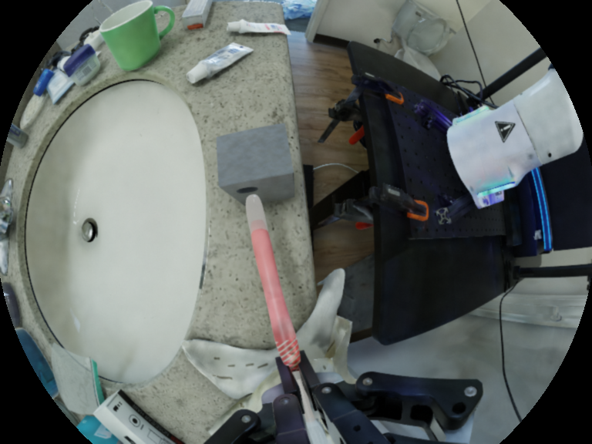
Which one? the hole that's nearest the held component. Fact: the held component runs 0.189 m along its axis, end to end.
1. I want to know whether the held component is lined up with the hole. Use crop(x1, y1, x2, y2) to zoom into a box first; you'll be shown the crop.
crop(210, 160, 310, 260)
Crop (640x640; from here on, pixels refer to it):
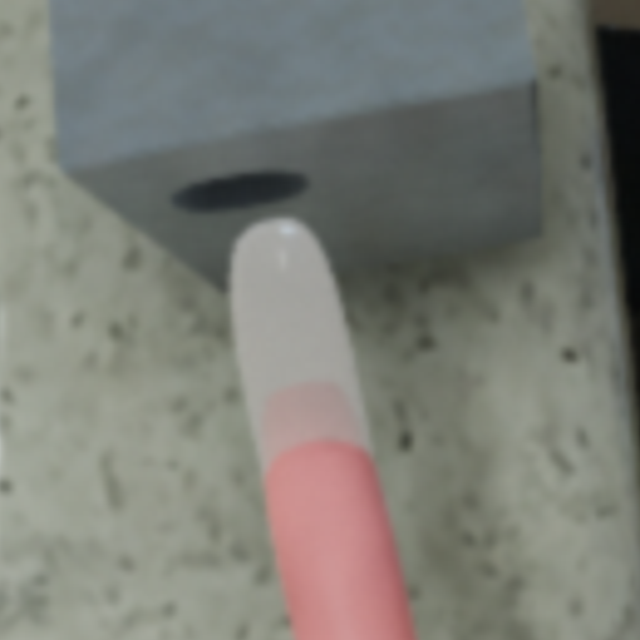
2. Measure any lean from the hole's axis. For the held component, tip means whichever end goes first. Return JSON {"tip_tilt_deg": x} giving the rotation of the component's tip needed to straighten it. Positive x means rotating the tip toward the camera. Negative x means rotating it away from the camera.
{"tip_tilt_deg": 15}
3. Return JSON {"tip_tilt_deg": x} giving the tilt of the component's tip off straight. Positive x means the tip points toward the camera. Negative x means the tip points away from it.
{"tip_tilt_deg": -15}
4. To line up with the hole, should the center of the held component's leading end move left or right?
left
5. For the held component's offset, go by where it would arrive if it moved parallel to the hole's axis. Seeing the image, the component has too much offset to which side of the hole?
The right
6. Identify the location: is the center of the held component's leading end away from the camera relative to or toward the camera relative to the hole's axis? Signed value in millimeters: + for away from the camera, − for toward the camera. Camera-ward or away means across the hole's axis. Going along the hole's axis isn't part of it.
1.2
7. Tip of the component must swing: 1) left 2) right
2
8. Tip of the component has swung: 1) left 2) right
1
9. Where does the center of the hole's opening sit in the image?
(239,192)
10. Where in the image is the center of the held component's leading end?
(270,228)
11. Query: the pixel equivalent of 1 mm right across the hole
9.2
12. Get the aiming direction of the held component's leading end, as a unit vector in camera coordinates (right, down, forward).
[-0.25, -0.90, 0.34]
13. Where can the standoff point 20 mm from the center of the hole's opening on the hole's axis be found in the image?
(263,374)
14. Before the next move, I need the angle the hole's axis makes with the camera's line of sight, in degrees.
73
